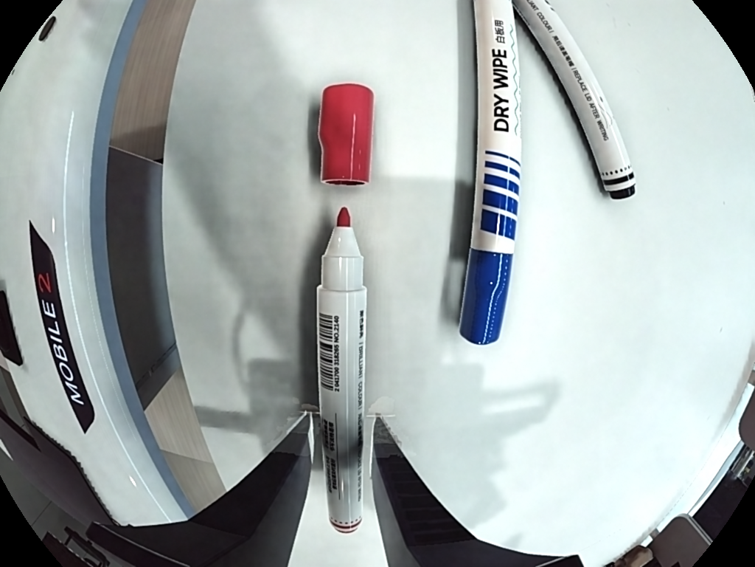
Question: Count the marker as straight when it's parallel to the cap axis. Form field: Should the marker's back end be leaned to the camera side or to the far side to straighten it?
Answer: The back end should be leaned 4° to the far side.
